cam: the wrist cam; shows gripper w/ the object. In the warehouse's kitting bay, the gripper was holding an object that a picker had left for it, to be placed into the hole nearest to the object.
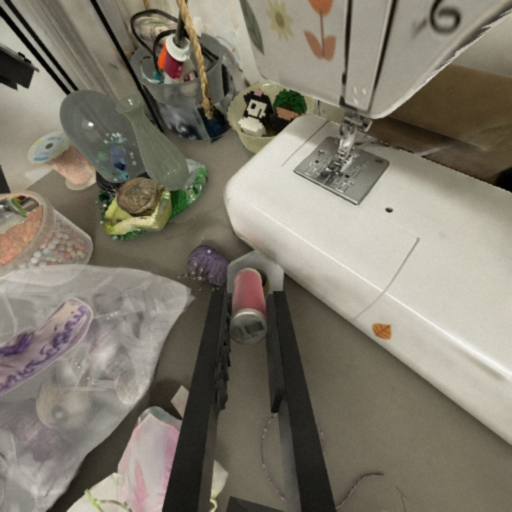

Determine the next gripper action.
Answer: Swing the object's tail end 15 degrees up in the image, pivoting on its leading end. Move the object 0.59 cm right and 0.55 cm down in the image. Then push it straight in.
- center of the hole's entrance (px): (255, 284)
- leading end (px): (247, 280)
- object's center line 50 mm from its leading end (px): (248, 320)
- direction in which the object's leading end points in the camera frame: [-0.04, -0.33, 0.94]
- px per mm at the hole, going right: 1.2
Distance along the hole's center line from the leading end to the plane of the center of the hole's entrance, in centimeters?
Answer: Can't tell exactly when looking along the axis: about 0.20 to 2.00 cm. A side view would help.
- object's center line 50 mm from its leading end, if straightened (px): (247, 298)
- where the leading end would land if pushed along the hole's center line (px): (247, 277)
